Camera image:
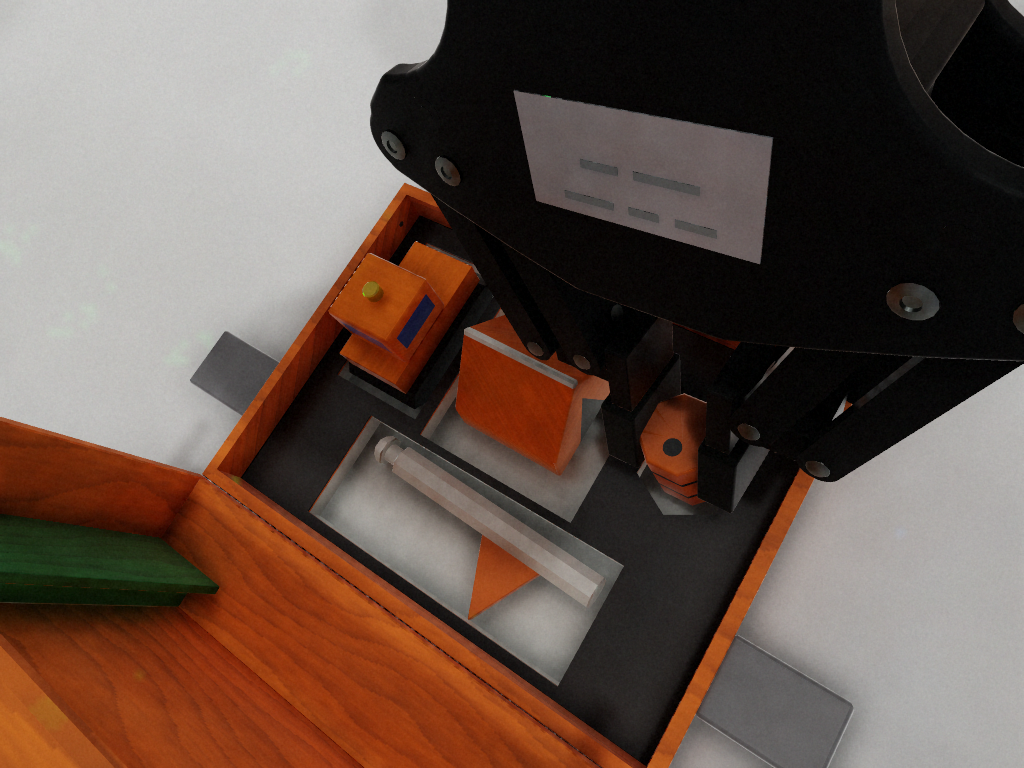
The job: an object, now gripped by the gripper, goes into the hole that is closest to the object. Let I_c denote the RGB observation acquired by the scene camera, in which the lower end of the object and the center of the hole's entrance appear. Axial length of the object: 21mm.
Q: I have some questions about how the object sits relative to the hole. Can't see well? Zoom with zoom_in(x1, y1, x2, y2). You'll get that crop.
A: zoom_in(610, 360, 860, 610)
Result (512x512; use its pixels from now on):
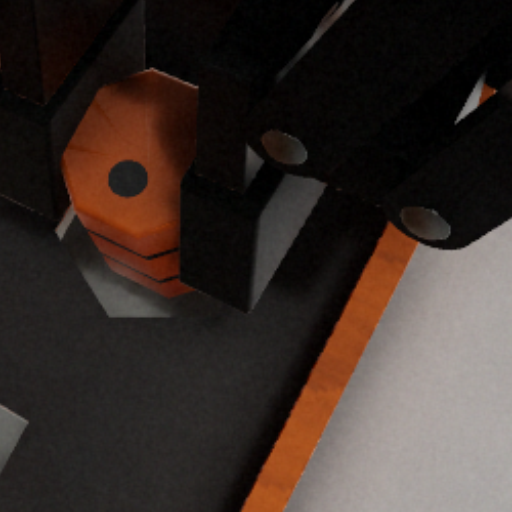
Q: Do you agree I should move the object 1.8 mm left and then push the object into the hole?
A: Not yet. Swing the object's back end 7° right and 5° down in the image, pivoting on its bottom. Then make that move, and push it straight in.
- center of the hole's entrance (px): x=157, y=228
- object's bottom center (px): x=175, y=221
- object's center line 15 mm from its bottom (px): x=153, y=172
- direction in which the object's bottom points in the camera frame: [0.36, 0.41, 0.84]
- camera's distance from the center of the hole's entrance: 14.9 cm
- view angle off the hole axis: 13°
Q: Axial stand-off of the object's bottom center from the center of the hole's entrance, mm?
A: Hard to tell when looking along the axis: about 0 to 10 mm. A side view would help.
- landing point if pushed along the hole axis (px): x=175, y=224
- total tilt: 8°
